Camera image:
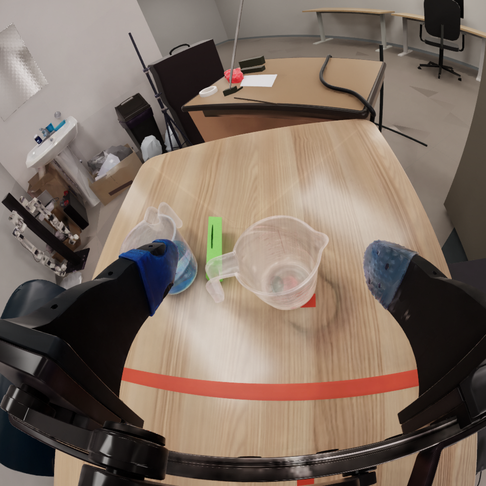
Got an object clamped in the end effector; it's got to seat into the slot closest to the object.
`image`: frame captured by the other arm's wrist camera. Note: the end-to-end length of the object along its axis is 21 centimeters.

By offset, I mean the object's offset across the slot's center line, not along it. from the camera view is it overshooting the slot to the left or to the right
to the right
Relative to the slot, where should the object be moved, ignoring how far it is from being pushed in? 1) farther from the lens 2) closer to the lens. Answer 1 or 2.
1
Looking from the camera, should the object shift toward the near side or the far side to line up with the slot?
Far side
